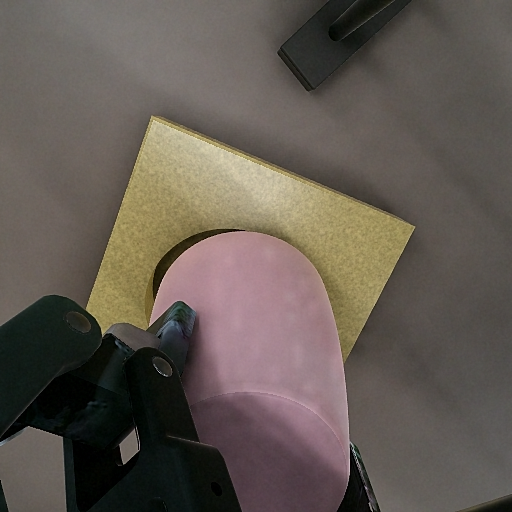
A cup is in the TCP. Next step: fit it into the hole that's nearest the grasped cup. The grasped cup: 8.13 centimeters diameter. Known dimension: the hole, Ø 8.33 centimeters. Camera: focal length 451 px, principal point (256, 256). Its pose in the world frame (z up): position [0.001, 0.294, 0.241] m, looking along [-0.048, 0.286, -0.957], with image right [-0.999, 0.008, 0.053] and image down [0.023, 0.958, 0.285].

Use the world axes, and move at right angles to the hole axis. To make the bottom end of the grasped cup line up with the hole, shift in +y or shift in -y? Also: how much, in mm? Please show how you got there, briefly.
Move right ≈ -7.4 mm, along [-1.00, 0.00, 0.00]
Move away from the camera ≈ 4.0 mm, along [0.00, 1.00, 0.00]
y: -7.4 × 0.0 + 4.0 × 1.0 = 4.0 mm
Final answer: +y, 4.0 mm

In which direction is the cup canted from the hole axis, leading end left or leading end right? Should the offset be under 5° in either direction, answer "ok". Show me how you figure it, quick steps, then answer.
Leading end at (242, 314)
50 mm back along its center line: (243, 369)
If it were straight, that would be at (245, 370)
The difference has a component of 2.3 px left
At about 2.74 px/mm, that's 2.3 / 2.74 = 0.8 mm
Its rear end leans asin(0.8 / 50) = 1° that way, so its leading end points right
Final answer: ok

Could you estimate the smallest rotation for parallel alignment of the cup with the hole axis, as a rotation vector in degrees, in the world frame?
[0, -1, 0]

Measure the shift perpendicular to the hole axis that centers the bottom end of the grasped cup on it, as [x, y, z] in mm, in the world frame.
[7.4, 4.0, 0.0]

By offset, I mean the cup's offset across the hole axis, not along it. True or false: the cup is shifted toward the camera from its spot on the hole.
True

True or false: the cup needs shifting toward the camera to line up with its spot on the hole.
False

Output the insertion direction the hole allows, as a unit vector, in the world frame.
[0.00, 0.00, -1.00]

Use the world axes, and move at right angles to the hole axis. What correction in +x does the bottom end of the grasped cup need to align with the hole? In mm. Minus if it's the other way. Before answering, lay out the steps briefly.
Move right ≈ -7.4 mm, along [-1.00, 0.00, 0.00]
Move away from the camera ≈ 4.0 mm, along [0.00, 1.00, 0.00]
x: -7.4 × -1.0 + 4.0 × 0.0 = 7.4 mm
Final answer: 7.4

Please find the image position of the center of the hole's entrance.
(227, 308)

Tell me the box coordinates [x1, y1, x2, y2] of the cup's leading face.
[155, 230, 327, 390]

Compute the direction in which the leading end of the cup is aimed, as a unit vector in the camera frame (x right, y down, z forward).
[-0.04, -0.28, 0.96]

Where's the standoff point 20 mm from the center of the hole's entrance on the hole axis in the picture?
(226, 325)

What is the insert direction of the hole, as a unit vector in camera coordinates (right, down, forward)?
[-0.05, -0.29, 0.96]

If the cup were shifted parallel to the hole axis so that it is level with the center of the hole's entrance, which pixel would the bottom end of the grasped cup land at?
(241, 300)
